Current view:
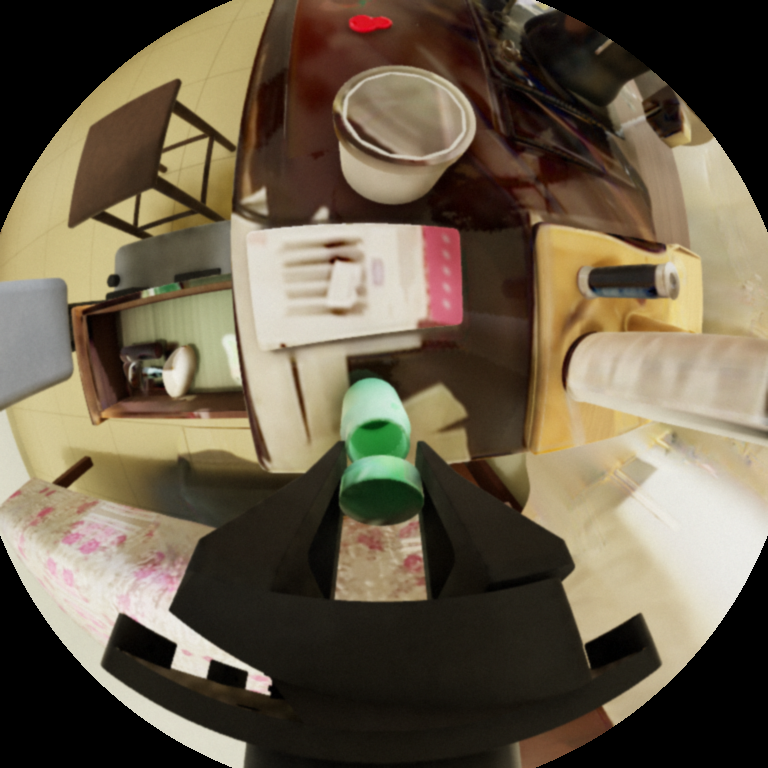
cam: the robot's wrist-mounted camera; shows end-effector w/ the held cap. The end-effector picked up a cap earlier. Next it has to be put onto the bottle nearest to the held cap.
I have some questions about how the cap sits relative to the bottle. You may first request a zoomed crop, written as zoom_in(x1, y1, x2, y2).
zoom_in(300, 360, 480, 540)
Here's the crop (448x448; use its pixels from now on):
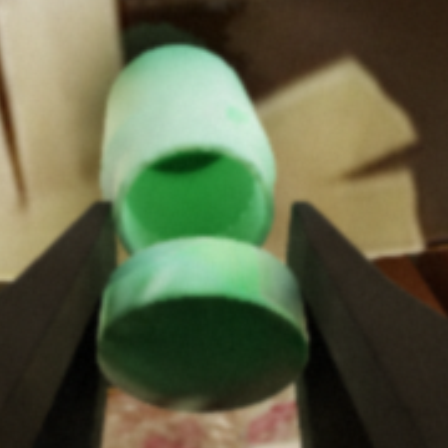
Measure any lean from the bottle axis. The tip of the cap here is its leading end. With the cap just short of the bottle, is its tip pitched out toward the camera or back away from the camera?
Out toward the camera
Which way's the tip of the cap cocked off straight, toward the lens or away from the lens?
Toward
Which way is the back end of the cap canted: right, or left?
It's canted left.
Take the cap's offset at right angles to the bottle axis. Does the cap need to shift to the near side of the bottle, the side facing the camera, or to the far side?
near
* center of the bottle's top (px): (195, 217)
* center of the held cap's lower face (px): (202, 303)
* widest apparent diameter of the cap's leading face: 197 px
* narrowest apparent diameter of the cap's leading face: 124 px
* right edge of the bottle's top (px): (275, 203)
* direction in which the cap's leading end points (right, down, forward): [-0.01, -0.51, 0.86]
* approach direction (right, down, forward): [-0.10, -0.28, 0.95]
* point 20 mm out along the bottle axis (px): (208, 292)
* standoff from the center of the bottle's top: 8.3 mm
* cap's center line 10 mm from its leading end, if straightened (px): (209, 345)
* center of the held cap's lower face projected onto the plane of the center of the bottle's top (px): (197, 273)
